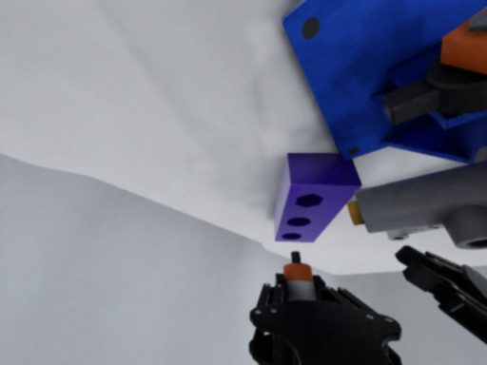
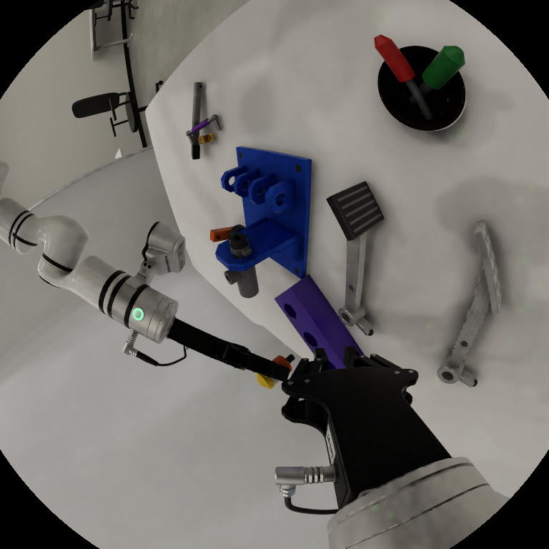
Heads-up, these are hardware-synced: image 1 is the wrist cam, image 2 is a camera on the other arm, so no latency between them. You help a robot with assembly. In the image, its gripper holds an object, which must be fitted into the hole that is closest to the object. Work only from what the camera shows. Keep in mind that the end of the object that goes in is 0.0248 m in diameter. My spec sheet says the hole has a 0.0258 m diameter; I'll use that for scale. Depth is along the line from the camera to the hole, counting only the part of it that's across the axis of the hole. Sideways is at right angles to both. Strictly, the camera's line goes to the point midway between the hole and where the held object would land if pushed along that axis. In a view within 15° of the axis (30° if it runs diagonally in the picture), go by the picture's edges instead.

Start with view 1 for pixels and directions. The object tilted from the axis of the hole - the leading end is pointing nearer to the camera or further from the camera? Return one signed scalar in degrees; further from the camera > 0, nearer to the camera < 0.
0
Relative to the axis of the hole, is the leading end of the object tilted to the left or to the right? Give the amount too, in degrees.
0°
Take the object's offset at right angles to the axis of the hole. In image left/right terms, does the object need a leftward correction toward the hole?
No
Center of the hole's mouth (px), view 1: (298,222)
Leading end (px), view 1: (295,252)
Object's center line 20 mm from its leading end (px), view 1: (297,273)
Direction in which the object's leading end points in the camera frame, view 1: [0.05, -0.81, 0.58]
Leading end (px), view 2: (292,356)
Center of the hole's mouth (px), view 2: (310,339)
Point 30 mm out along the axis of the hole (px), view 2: (294,353)
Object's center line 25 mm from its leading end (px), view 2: (278,368)
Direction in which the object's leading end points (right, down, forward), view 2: [0.75, -0.47, 0.46]
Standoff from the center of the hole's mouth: 31.8 mm
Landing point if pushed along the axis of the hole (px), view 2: (309,341)
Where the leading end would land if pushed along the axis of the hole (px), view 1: (292,223)
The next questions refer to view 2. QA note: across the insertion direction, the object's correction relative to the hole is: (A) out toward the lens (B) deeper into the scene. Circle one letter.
A
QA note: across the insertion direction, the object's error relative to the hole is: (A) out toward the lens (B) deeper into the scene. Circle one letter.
B
